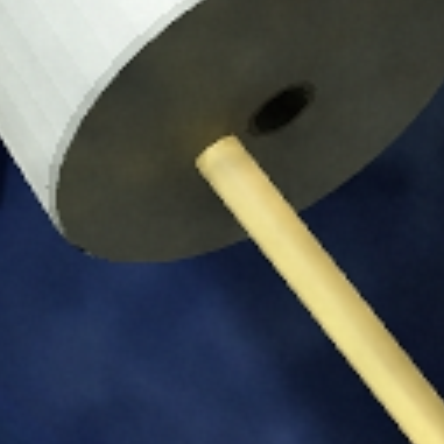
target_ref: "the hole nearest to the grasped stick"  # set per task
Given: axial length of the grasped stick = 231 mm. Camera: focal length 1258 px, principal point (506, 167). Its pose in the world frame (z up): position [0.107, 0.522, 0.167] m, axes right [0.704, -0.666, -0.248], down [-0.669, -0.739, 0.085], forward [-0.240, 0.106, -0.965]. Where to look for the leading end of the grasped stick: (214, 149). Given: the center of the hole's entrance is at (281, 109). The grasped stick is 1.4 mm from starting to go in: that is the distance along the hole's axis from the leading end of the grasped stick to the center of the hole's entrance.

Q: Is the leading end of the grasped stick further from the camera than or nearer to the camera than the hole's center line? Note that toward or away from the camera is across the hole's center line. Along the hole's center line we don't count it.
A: nearer

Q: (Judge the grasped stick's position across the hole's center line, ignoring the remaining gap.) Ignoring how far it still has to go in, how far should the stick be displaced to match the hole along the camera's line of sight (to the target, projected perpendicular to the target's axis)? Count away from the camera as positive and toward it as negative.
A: +3.3 mm

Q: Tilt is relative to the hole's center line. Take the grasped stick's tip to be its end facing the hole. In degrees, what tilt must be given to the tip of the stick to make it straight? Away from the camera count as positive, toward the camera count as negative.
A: +15°

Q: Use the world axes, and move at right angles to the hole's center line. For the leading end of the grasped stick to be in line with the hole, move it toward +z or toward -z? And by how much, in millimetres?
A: -z, 5.4 mm

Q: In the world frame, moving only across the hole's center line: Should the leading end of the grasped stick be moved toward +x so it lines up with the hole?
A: yes

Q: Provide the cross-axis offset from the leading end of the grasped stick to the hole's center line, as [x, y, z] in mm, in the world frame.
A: [4.4, -1.4, -5.4]

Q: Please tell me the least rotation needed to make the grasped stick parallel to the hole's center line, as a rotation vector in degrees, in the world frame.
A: [-15, 1, 3]
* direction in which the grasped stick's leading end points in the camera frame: [-0.64, -0.77, 0.07]
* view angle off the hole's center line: 62°
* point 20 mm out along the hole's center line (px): (416, 295)
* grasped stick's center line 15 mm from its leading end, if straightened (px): (314, 295)
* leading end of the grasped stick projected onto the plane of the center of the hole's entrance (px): (206, 137)
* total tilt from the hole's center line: 16°
